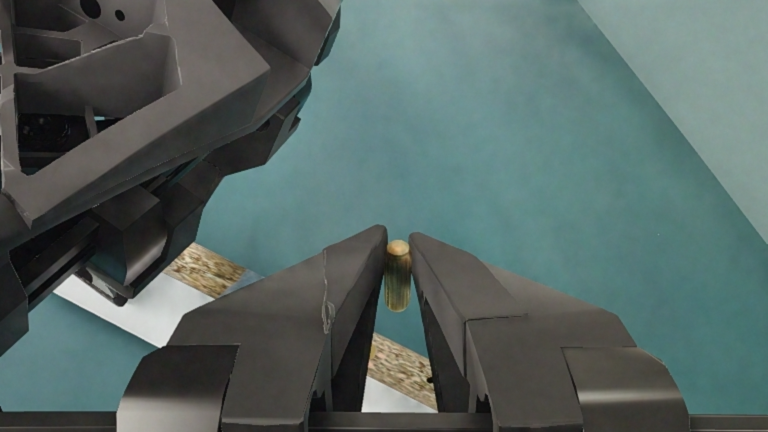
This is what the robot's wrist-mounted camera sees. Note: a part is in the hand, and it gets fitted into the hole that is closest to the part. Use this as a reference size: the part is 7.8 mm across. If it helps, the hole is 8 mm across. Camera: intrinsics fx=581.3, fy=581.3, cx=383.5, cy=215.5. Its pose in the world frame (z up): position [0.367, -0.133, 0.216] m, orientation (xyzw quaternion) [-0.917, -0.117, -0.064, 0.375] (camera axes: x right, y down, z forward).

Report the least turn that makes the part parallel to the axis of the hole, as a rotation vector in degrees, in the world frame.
[2, 13, 0]
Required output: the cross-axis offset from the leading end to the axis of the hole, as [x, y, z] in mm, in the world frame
[-5.7, -5.8, 0.0]
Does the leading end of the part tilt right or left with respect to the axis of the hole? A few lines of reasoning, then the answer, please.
Leading end at (397,304)
20 mm back along its center line: (397,259)
If it were straight, that would be at (413,263)
The difference has a component of 15.9 px left
At about 3.61 px/mm, that's 15.9 / 3.61 = 4.4 mm
Its rear end leans asin(4.4 / 20) = 13° that way, so its leading end points right
Answer: Right
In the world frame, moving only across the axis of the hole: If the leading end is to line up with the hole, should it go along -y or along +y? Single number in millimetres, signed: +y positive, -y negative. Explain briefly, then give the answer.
Move right ≈ -4.9 mm, along [0.99, -0.13, 0.00]
Move farther from the camera ≈ -6.4 mm, along [0.13, 0.99, 0.00]
y: -4.9 × -0.13 + -6.4 × 0.99 = -5.7 mm
Answer: -5.7
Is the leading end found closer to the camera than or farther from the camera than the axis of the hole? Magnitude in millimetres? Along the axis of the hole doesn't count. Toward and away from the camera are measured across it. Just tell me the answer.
Farther, 6.4 mm
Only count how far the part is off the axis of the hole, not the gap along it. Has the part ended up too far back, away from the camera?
Yes
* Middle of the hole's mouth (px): (363,349)
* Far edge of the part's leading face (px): (400,295)
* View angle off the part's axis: 39 deg
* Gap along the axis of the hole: 20.0 mm
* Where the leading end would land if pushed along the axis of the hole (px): (383,339)
